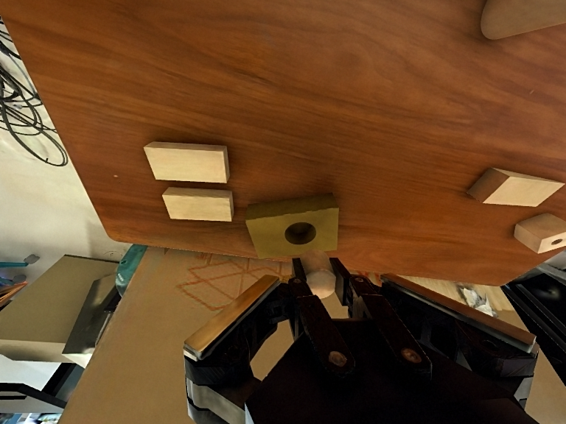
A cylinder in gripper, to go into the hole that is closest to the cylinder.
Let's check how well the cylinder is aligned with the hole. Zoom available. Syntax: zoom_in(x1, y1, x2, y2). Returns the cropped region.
zoom_in(250, 190, 370, 310)
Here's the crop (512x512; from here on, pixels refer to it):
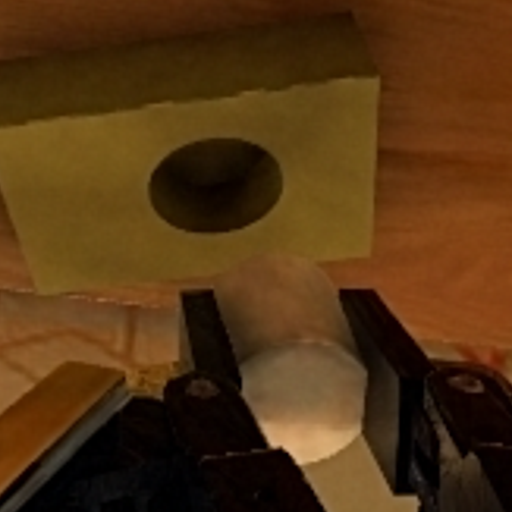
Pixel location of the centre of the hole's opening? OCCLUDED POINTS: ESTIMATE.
(215, 188)
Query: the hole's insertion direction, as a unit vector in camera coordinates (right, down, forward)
[-0.03, -0.61, 0.79]
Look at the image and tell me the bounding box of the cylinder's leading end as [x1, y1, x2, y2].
[203, 251, 336, 362]
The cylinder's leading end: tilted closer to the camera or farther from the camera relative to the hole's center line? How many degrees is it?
farther, 16.5 degrees
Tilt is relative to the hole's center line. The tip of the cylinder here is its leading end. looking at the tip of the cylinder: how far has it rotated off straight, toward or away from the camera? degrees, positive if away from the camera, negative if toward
+16.5°
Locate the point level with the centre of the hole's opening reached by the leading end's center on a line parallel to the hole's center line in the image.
(252, 215)
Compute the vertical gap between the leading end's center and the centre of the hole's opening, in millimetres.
27.5 mm
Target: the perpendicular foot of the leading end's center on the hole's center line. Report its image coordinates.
(229, 281)
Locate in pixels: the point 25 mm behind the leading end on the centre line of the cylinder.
(293, 389)
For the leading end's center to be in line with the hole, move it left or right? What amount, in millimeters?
left, 7.5 mm
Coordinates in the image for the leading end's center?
(269, 308)
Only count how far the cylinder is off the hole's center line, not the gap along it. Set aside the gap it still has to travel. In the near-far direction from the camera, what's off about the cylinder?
It's too far from the camera.
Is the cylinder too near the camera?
No
